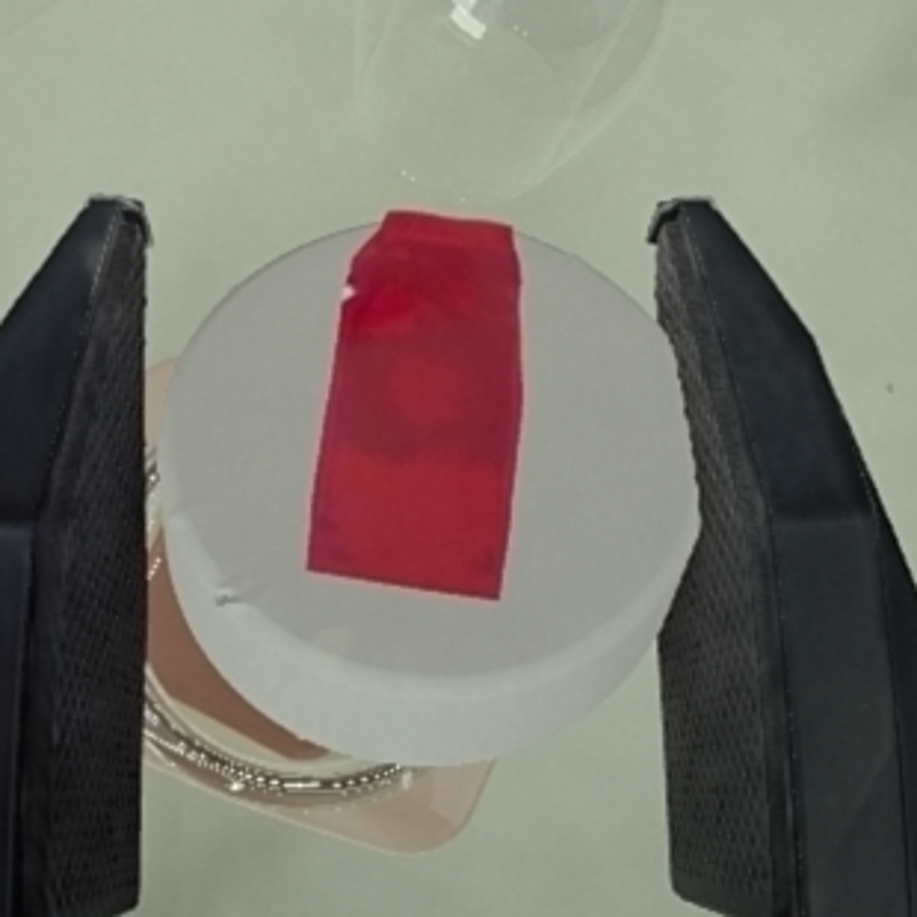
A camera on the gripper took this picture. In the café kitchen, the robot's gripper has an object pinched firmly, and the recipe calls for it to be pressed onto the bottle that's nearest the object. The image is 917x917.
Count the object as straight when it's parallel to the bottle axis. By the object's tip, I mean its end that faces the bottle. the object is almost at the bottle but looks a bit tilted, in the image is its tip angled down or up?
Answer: its tip is angled down.
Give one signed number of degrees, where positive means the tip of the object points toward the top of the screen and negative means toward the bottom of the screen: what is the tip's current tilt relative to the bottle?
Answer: -17
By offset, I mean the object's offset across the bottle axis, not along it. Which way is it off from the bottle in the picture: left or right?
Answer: Right
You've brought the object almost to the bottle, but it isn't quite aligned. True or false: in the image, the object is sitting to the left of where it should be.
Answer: False
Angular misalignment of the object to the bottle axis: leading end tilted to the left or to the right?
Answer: Right
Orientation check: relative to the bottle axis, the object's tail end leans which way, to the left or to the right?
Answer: Left
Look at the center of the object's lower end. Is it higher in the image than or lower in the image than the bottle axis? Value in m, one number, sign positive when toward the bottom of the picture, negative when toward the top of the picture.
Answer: -0.0051
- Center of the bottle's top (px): (316, 587)
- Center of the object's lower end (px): (426, 516)
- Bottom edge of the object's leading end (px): (429, 768)
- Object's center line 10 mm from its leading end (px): (433, 456)
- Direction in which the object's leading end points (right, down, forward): [-0.06, 0.66, 0.75]
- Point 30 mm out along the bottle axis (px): (366, 550)
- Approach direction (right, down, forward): [-0.21, 0.40, 0.89]
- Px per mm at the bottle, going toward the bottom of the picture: 11.7
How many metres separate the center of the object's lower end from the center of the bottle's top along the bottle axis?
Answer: Hard to tell from nearly end-on: probably 0.0020 to 0.0130 m. A look from the side would settle it.
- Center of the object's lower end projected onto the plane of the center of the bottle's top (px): (404, 532)
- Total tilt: 19 deg
